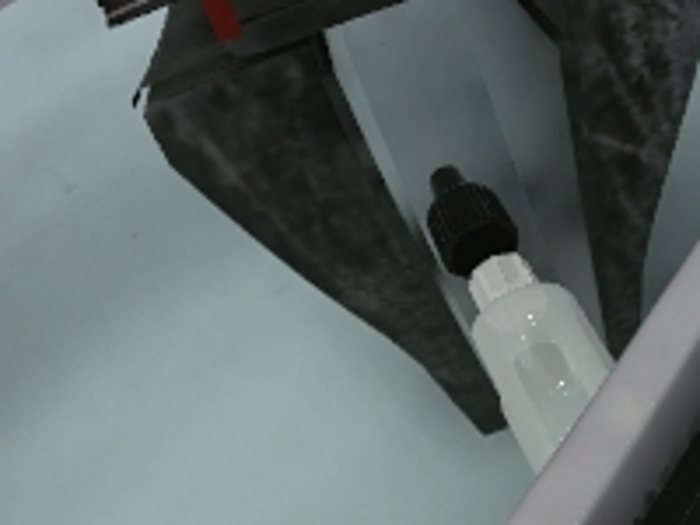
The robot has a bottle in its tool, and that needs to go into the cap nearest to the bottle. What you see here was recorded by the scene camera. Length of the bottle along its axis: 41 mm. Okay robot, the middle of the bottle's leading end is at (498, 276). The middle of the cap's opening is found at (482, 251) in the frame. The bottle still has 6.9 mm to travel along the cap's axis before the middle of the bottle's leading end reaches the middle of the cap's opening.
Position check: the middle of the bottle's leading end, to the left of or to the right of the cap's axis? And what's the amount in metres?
0.0004 m right
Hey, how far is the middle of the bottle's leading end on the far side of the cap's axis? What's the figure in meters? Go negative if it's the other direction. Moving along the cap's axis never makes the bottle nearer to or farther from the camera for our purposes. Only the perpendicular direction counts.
+0.0004
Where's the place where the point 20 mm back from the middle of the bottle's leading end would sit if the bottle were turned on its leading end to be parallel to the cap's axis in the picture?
(544, 355)
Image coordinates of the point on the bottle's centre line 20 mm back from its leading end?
(542, 357)
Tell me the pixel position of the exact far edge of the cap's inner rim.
(493, 270)
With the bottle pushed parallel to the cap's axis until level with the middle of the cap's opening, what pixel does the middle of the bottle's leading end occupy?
(485, 251)
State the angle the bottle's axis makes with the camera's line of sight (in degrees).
52
